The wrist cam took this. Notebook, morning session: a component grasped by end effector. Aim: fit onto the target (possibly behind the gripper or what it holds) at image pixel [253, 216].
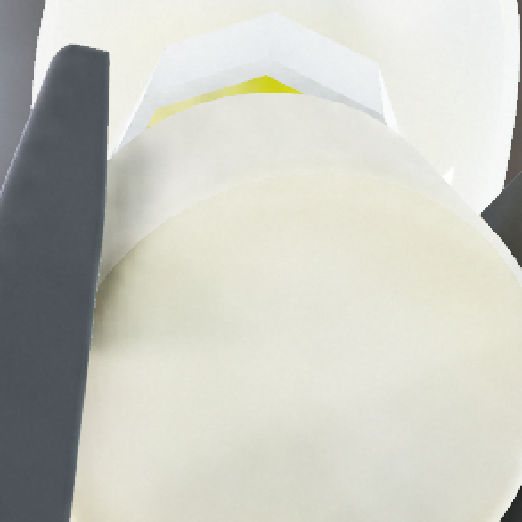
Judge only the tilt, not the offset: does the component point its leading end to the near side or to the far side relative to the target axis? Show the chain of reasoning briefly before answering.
Leading end at [261, 304]
20 mm back along its center line: [305, 411]
If it were straight, that would be at [248, 428]
The difference has a component of 21.1 px to the near side
At about 13.64 px/mm, that's 21.1 / 13.64 = 1.5 mm
Its back end leans asin(1.5 / 20) = 4° that way, so its leading end points to the far side
So: Far side
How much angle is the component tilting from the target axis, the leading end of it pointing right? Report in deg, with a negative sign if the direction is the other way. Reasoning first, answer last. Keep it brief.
Leading end at [261, 304]
20 mm back along its center line: [305, 411]
If it were straight, that would be at [248, 428]
The difference has a component of 54.2 px right
At about 15.32 px/mm, that's 54.2 / 15.32 = 3.5 mm
Its back end leans asin(3.5 / 20) = 10° that way, so its leading end points left
So: -10
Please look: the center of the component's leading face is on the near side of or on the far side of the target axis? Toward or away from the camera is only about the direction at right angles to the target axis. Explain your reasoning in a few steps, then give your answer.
Leading end at [261, 304], target at [253, 216]
Gap along the axis ≈ 14.1 mm
Pushed straight on, it lands at [267, 238]
Its miss has a component of 19.8 px to the far side
Scale that way ≈ 10.75 px/mm
Offset = 19.8 / 10.75 = 1.8 mm
So: Far side
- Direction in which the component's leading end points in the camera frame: [-0.13, -0.27, 0.95]
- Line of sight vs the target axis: 21 degrees
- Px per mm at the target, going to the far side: 10.8
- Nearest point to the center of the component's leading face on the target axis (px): [245, 280]
